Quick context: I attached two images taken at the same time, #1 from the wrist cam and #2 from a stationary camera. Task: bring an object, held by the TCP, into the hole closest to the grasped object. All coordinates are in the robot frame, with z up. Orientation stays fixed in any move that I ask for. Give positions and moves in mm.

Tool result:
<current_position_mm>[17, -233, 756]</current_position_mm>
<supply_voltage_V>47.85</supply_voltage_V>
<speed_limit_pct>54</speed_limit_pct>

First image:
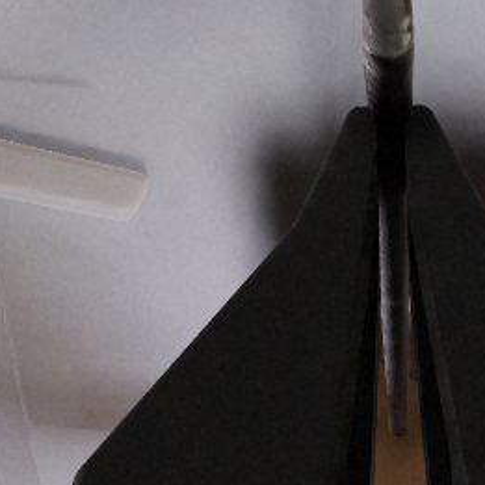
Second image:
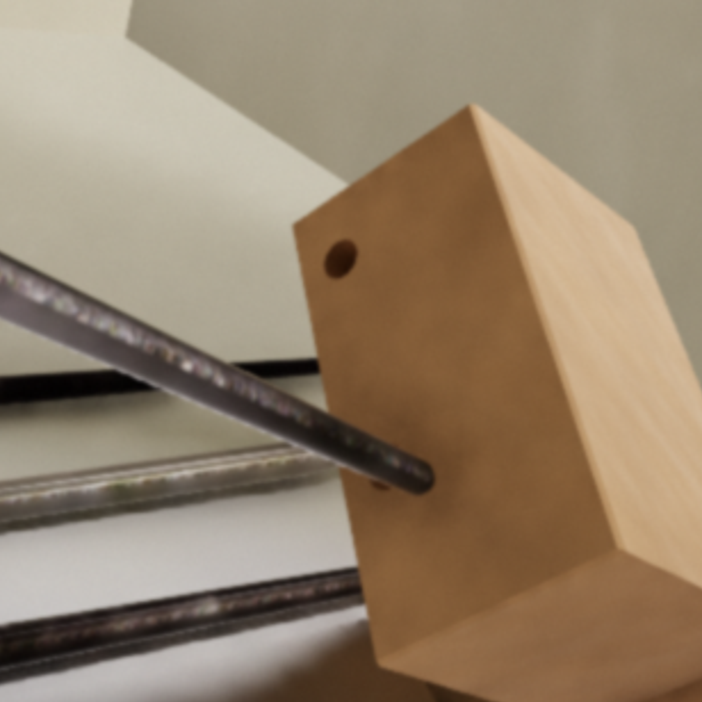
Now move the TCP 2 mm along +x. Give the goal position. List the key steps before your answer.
Now at [17, -233, 756]
Move by [2, 0, 0]
x: 17 + 2 = 19
y: -233 + 0 = -233
z: 756 + 0 = 756
Final answer: [19, -233, 756]
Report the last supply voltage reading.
47.85 V
